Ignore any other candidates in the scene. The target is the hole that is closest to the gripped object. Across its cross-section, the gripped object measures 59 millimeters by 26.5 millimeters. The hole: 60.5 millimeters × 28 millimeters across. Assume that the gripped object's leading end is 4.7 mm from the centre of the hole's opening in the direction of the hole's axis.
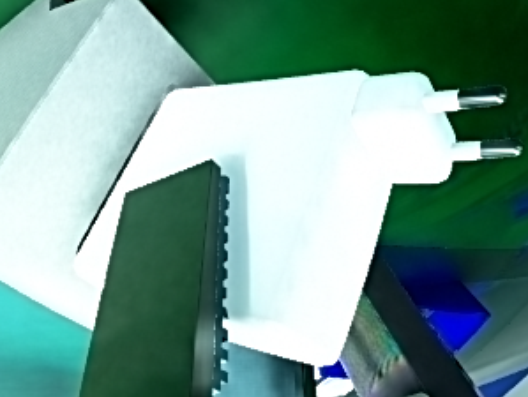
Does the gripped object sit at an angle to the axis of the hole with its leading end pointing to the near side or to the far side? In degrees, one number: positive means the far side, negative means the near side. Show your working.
Leading end at (150, 197)
50 mm back along its center line: (303, 213)
If it were straight, that would be at (299, 214)
The difference has a component of 3.3 px to the far side
At about 2.72 px/mm, that's 3.3 / 2.72 = 1.2 mm
Its rear end leans asin(1.2 / 50) = 1° that way, so its leading end points to the near side
So: -1
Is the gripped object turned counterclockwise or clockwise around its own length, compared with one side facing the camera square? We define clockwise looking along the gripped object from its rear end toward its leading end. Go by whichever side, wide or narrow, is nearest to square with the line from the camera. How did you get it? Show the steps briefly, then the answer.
Across its leading end, its midline runs from (102, 288) to (193, 115)
Square to the camera, that would run from (138, 297) to (164, 97)
So it's rolled about 25° clockwise
So: clockwise
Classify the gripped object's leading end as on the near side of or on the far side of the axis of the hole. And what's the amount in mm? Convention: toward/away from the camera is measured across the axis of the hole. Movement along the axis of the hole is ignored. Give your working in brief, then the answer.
Leading end at (150, 197), hole at (156, 189)
Gap along the axis ≈ 4.7 mm
Pushed straight in, it lands at (140, 195)
Its miss has a component of 15.4 px to the near side
Scale that way ≈ 2.74 px/mm
Offset = 15.4 / 2.74 = 5.6 mm
So: 5.6 mm to the near side
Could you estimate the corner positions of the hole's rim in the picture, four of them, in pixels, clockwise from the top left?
(171, 79), (224, 132), (143, 299), (71, 257)
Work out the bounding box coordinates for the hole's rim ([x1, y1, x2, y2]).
[71, 79, 224, 299]
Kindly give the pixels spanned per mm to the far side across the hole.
2.7
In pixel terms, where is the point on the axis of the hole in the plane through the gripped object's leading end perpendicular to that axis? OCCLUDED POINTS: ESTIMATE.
(167, 190)
